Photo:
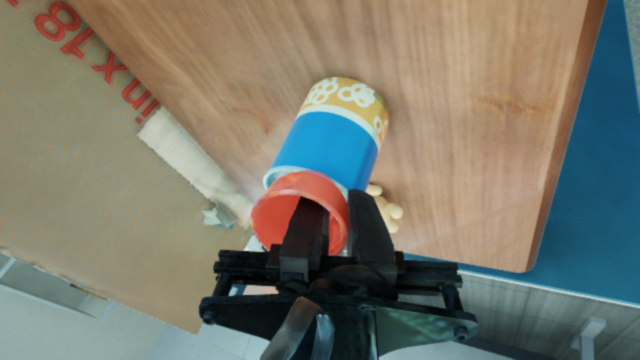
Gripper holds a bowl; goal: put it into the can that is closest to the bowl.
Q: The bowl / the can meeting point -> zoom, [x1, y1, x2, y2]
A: [210, 50, 470, 310]
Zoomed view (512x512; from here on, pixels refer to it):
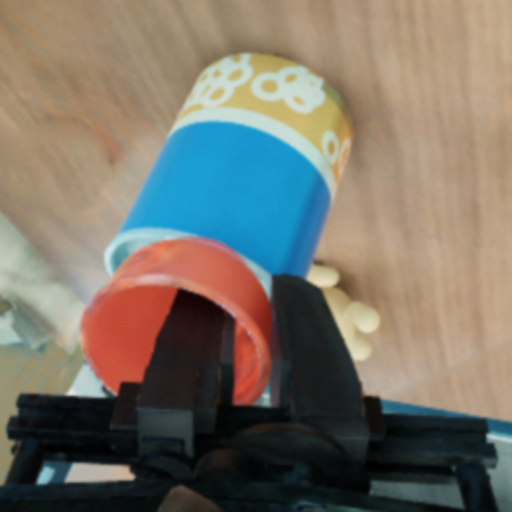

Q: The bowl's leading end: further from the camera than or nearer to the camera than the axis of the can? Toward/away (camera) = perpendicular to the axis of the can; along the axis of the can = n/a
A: nearer

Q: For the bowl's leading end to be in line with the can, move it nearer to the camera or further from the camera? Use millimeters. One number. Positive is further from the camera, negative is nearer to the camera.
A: 29.4

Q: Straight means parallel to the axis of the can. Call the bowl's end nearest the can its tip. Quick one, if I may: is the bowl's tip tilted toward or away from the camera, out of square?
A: Away
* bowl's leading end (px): [203, 277]
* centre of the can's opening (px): [196, 295]
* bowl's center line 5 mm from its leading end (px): [199, 288]
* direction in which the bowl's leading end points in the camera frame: [0.22, -0.57, 0.79]
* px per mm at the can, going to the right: 3.1
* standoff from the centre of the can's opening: 7.9 mm
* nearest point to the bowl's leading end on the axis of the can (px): [188, 316]
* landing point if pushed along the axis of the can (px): [213, 254]
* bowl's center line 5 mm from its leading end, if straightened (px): [197, 292]
